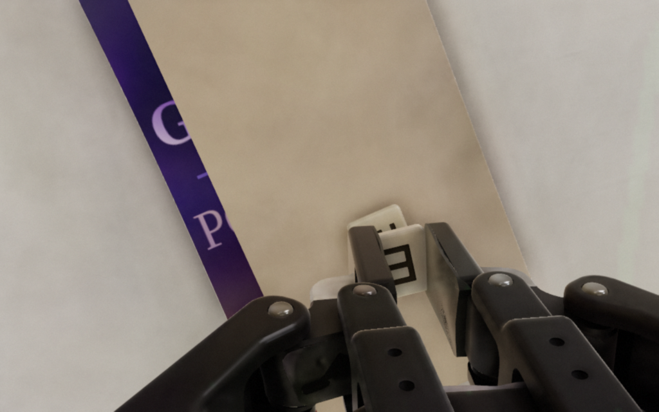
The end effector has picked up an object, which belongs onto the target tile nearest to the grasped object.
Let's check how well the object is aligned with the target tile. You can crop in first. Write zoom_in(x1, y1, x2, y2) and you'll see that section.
zoom_in(320, 160, 480, 320)
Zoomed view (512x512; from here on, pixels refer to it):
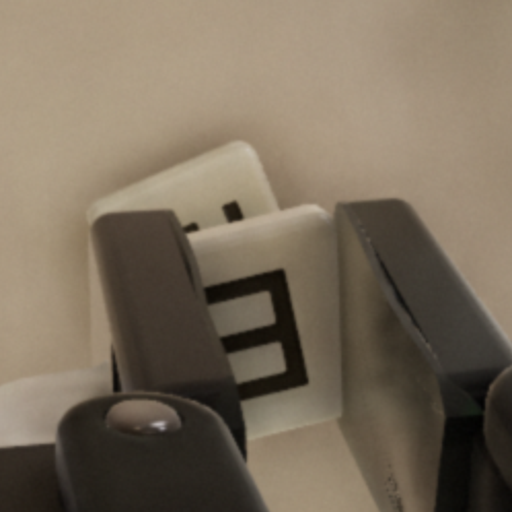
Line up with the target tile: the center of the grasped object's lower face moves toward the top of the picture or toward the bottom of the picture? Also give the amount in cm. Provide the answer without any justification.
up, 0.10 cm
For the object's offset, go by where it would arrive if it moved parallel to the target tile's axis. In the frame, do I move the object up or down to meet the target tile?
up
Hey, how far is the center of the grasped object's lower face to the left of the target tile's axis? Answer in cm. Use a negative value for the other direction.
-0.01
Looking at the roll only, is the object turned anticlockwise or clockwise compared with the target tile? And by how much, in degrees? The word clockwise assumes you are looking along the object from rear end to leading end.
clockwise, 9.9 deg
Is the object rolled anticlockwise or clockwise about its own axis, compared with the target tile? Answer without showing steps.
clockwise
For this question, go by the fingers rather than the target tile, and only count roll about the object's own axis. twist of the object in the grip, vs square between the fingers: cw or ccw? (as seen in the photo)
ccw
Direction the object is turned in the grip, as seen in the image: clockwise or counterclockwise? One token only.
counterclockwise
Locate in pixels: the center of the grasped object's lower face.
[244, 323]
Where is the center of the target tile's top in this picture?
[202, 258]
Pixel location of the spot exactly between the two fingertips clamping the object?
[245, 310]
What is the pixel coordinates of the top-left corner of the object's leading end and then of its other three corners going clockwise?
[121, 248], [322, 199], [364, 396], [166, 445]
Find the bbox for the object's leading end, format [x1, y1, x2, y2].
[121, 199, 364, 445]
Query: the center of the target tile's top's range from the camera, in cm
20.3 cm
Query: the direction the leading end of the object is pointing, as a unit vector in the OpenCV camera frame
[-0.06, -0.13, 0.99]
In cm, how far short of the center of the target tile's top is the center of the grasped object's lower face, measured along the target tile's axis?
Unclear when looking along the axis: roughly 1.70 to 3.80 cm. A look from the side would settle it.
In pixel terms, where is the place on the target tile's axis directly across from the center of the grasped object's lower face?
[242, 312]
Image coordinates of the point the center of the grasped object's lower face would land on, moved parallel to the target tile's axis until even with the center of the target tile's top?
[203, 268]
